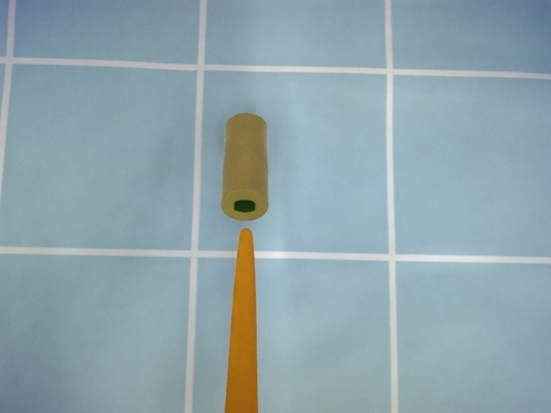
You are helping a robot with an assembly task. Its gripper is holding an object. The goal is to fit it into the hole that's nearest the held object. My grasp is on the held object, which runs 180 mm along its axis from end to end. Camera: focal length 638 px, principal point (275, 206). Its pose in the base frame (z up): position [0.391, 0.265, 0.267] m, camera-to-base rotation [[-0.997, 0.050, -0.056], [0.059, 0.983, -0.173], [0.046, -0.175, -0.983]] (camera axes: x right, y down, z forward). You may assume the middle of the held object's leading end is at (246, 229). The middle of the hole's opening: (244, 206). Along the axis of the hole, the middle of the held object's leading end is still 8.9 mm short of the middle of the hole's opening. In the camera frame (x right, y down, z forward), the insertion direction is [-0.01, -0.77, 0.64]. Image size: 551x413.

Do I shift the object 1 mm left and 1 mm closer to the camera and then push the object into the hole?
Yes. It's already straight, so go ahead.
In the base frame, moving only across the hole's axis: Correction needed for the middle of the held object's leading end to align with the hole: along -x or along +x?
+x
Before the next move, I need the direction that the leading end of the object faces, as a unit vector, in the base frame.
[-0.07, -0.87, -0.49]
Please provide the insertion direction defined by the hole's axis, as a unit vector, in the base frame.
[-0.06, -0.86, -0.50]
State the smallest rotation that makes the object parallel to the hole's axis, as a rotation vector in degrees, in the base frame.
[1, 0, 0]
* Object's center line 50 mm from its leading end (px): (242, 371)
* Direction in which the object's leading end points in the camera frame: [-0.01, -0.77, 0.63]
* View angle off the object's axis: 53°
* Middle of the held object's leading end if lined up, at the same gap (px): (244, 227)
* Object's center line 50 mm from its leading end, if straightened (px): (243, 370)
